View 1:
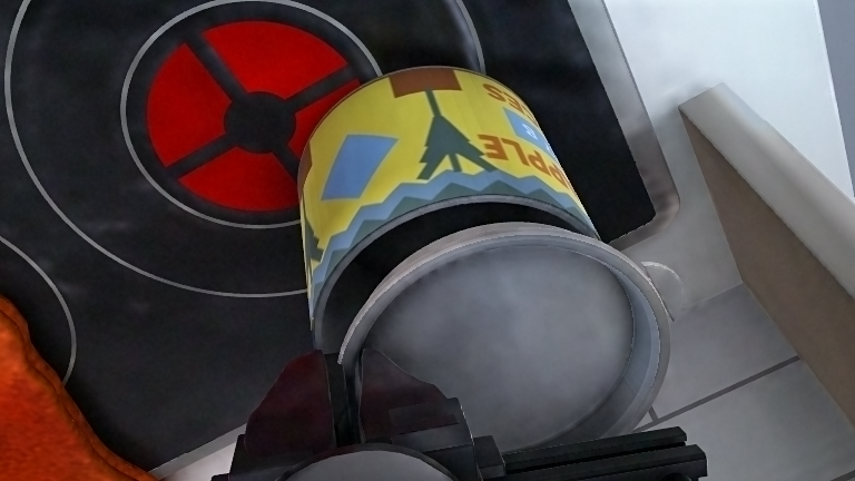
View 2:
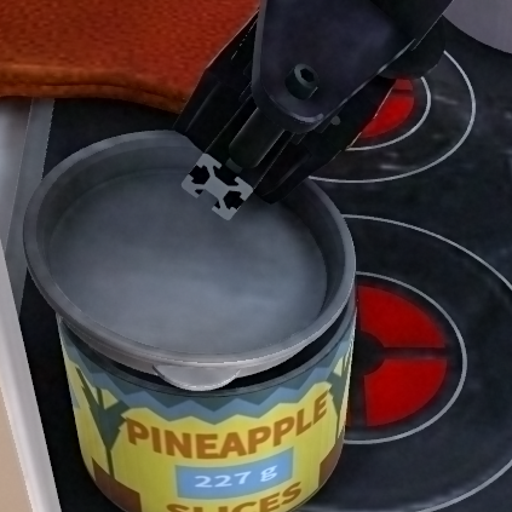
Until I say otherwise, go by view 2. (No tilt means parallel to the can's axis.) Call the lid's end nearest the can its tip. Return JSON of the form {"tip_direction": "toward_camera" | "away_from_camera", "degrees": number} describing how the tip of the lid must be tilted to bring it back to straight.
{"tip_direction": "toward_camera", "degrees": 1.9}

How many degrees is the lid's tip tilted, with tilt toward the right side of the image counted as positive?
-6.8°

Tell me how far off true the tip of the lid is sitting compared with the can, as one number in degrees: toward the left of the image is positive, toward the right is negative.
6.8°

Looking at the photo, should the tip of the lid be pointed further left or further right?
It should be pointed further right.

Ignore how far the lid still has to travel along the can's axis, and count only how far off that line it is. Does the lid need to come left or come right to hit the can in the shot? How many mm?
Right, 3.5 mm

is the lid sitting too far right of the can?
no

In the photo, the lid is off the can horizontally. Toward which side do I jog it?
The right side

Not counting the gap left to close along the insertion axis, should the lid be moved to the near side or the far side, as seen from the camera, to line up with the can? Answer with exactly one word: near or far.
far

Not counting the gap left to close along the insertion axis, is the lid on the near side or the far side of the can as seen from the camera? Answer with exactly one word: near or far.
near
